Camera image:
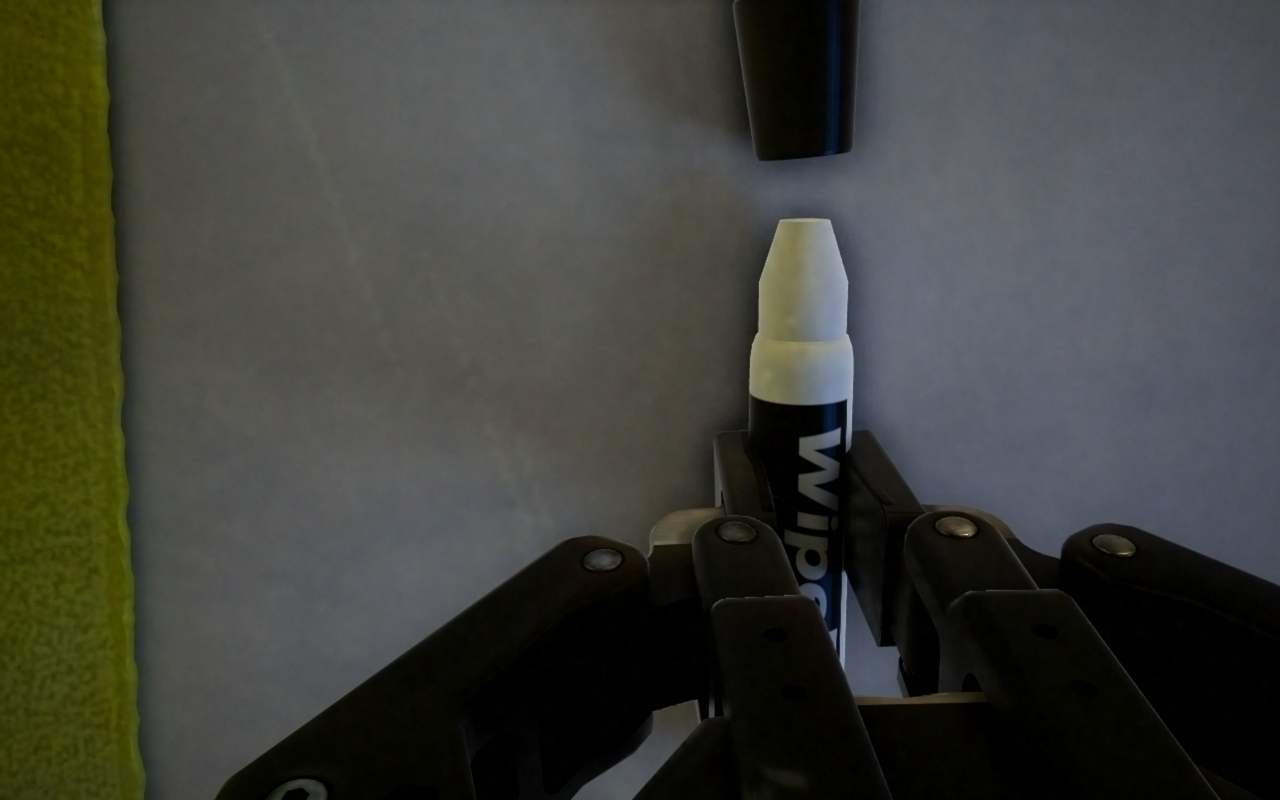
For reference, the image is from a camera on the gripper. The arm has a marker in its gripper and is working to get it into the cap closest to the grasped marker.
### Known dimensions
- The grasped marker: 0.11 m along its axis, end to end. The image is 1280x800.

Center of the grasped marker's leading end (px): (804, 220)
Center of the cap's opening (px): (803, 153)
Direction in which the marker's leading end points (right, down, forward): [-0.02, -0.97, -0.26]
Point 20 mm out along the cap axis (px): (810, 278)
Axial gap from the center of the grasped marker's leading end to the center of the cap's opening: 10.4 mm
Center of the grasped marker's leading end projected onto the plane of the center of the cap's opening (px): (801, 153)
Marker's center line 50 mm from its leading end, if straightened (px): (818, 504)

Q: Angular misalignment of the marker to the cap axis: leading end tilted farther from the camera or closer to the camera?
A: Farther

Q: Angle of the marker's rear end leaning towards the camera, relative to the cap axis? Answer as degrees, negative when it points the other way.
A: 3

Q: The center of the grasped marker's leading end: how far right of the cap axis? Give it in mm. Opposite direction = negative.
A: -0.4

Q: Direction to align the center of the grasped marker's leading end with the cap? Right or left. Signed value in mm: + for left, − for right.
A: -0.4

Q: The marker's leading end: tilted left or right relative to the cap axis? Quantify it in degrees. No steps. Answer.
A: Right, 4 degrees

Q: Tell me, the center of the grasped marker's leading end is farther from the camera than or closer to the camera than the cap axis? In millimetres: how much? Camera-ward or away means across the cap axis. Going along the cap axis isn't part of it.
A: Can't tell exactly from this view: probably between 10.0 mm closer and 3.0 mm farther. I'd look again from closer, or from another side.
